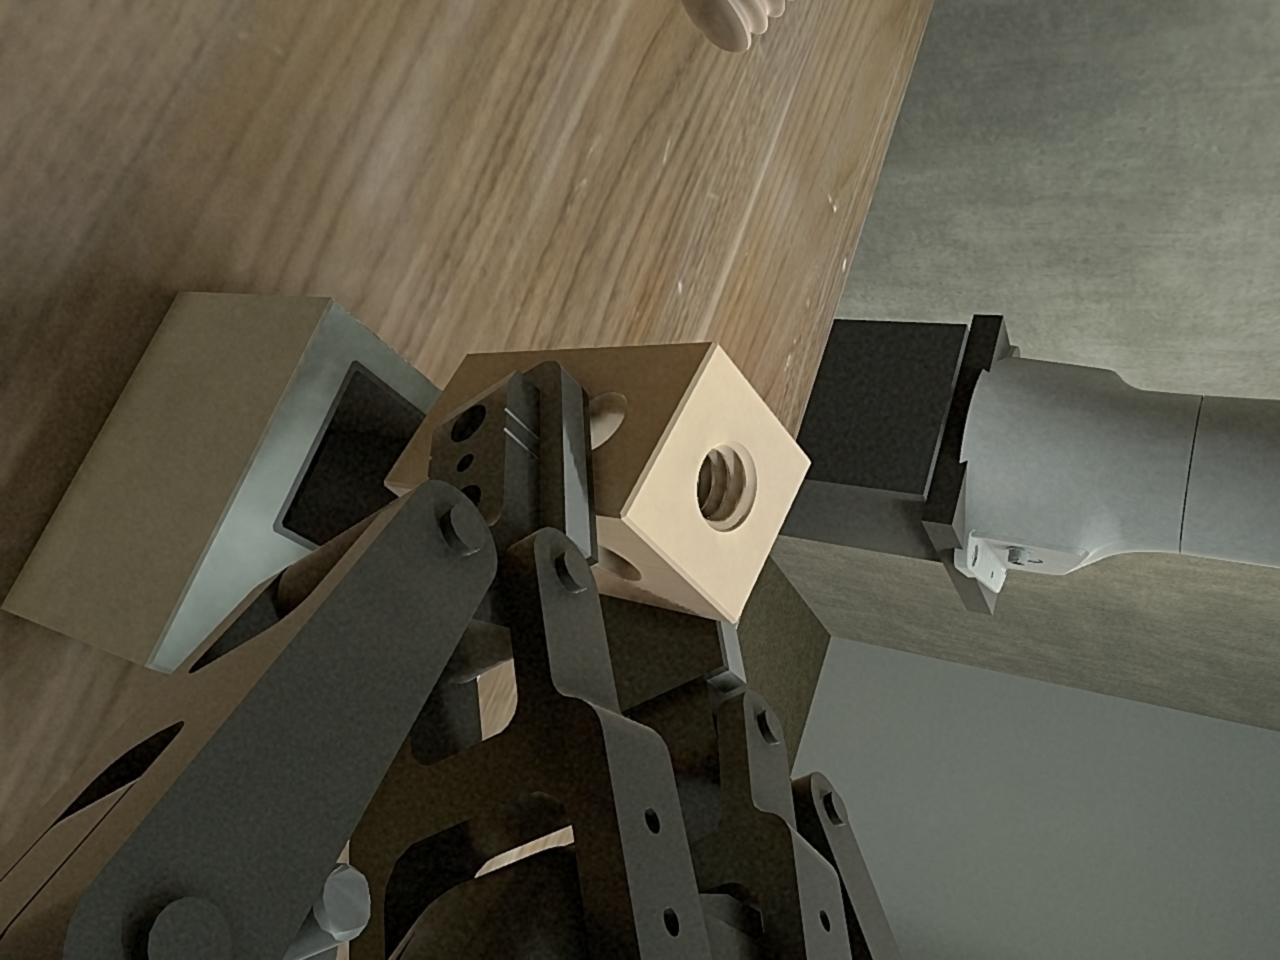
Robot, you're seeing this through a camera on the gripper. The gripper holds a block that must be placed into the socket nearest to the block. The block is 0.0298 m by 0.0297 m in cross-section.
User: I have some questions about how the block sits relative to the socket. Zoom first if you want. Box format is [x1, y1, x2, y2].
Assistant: [0, 90, 780, 870]
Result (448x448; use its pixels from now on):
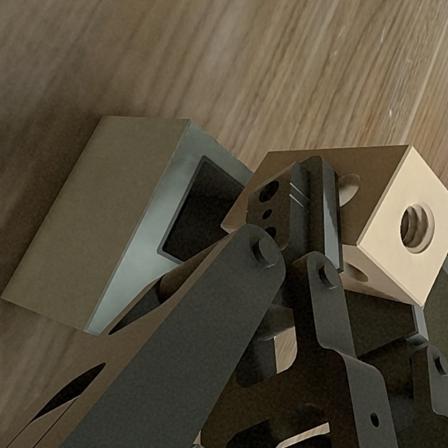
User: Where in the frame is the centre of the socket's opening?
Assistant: (216, 225)
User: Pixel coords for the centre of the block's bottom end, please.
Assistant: (275, 214)
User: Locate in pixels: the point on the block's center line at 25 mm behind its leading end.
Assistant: (324, 218)
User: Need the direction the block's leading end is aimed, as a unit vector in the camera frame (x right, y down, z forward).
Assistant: [-0.70, -0.07, 0.71]
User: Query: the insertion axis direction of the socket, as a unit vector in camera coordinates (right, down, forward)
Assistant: [-0.84, -0.13, 0.52]
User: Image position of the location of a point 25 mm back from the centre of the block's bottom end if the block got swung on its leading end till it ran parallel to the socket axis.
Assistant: (337, 223)
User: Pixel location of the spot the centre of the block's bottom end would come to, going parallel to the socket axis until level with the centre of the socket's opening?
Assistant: (248, 209)
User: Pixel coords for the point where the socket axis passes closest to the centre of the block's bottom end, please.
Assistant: (244, 230)
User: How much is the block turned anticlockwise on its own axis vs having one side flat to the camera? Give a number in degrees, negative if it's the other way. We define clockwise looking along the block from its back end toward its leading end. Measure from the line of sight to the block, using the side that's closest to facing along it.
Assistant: -31
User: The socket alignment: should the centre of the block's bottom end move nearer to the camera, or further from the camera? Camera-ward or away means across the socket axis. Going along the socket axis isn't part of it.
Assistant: Nearer
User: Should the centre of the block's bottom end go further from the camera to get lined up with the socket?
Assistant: No
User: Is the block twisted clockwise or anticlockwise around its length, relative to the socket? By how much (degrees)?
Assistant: 8° clockwise
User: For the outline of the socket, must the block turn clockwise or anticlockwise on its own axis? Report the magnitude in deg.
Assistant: 8° anticlockwise
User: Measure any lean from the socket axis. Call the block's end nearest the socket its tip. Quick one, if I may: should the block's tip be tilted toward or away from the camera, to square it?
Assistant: Toward
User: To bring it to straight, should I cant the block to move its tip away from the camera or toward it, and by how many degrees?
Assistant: Tip toward the camera, 14°
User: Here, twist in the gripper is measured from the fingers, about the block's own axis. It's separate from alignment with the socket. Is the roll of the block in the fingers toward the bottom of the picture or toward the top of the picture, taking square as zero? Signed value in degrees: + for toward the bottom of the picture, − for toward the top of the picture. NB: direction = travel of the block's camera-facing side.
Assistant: -1
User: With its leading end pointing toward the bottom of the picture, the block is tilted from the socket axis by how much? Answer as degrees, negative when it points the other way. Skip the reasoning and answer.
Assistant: 2
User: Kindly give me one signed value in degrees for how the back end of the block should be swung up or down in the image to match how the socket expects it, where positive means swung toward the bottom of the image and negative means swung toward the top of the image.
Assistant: +2°
